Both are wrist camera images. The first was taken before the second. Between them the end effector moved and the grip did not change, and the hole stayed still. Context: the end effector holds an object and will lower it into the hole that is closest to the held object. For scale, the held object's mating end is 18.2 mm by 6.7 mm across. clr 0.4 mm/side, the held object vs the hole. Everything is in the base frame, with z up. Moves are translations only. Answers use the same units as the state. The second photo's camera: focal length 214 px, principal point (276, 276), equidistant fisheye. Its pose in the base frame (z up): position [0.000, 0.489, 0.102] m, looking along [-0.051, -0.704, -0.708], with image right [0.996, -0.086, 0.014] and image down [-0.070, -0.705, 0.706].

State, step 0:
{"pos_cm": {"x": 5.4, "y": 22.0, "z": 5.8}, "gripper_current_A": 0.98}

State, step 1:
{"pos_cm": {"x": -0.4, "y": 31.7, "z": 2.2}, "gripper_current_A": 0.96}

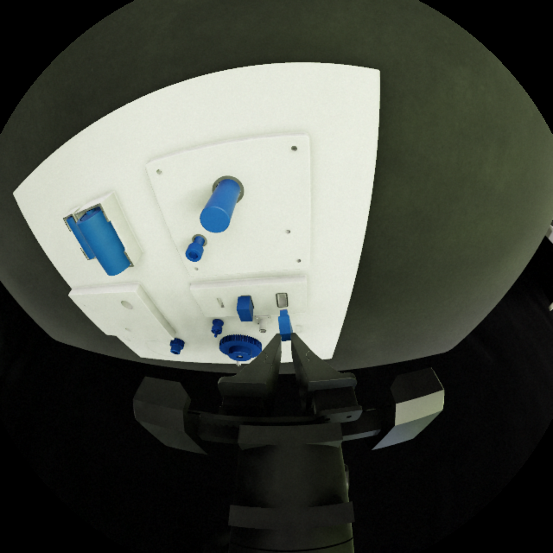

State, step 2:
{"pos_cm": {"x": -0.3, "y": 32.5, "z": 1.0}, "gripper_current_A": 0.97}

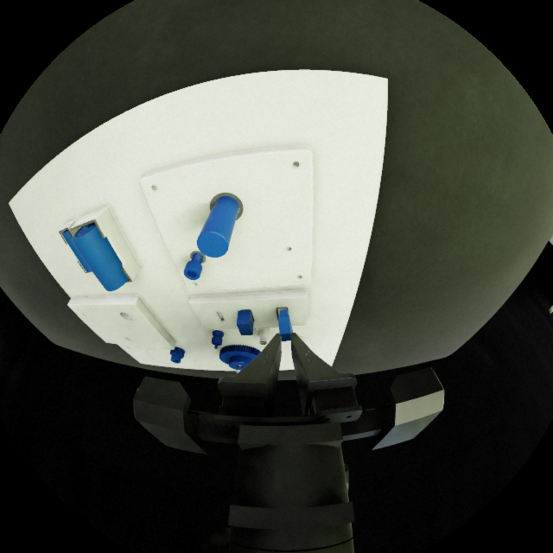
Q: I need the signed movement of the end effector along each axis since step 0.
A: {"x": -5.7, "y": 10.5, "z": -4.8}

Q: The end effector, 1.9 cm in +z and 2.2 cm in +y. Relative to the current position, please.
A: {"x": 0.0, "y": 2.2, "z": 1.9}
